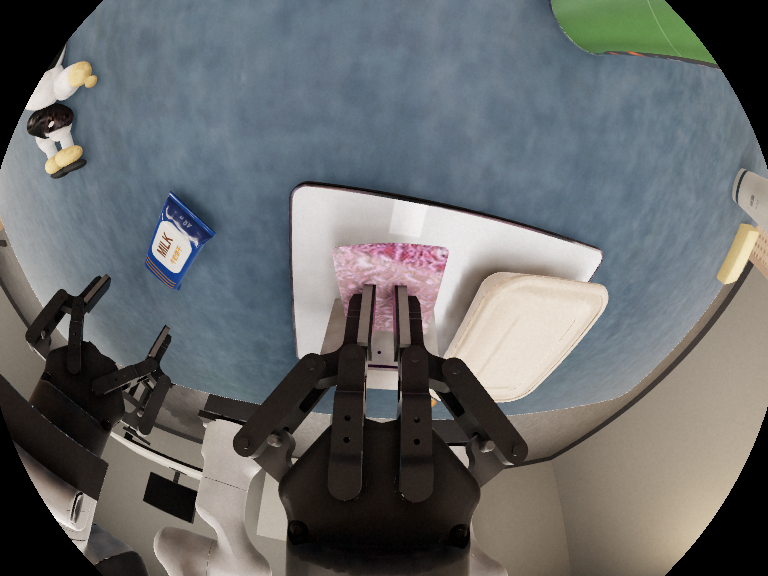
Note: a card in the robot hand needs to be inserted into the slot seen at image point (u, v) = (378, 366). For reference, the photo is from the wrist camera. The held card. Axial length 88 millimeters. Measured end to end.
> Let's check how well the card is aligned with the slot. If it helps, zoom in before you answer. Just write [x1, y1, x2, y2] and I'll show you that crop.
[240, 180, 460, 400]
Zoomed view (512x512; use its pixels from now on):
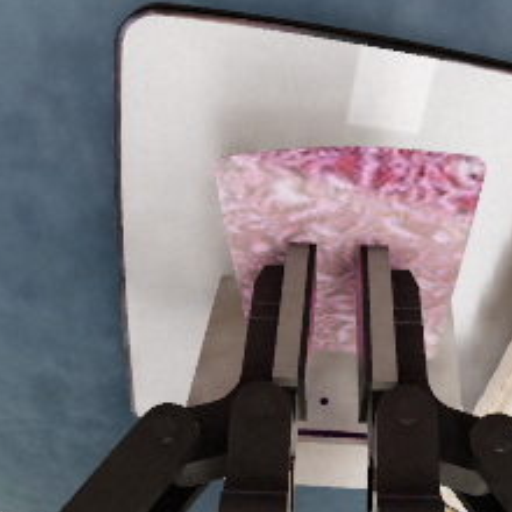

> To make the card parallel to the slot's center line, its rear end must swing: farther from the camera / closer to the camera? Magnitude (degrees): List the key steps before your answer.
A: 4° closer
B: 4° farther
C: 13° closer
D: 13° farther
Leading end at (343, 353)
50 mm back along its center line: (347, 259)
If it were straight, that would be at (348, 226)
The difference has a component of 28.9 px closer to the camera
At about 2.5 px/mm, that's 28.9 / 2.5 = 11.6 mm
Its rear end leans asin(11.6 / 50) = 13° that way, so its leading end points farther from the camera
Answer: D

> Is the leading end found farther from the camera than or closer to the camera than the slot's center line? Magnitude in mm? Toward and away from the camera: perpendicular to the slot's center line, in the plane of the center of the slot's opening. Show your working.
Leading end at (343, 353), slot at (321, 433)
Gap along the axis ≈ 21.1 mm
Pushed straight in, it lands at (341, 393)
Its miss has a component of 39.9 px farther from the camera
Scale that way ≈ 2.45 px/mm
Offset = 39.9 / 2.45 = 16.3 mm
Answer: Farther, 16.3 mm

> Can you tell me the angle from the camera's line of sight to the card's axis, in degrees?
28°

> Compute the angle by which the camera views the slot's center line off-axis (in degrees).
34°

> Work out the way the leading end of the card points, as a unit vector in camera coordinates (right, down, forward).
[-0.01, 0.60, 0.80]
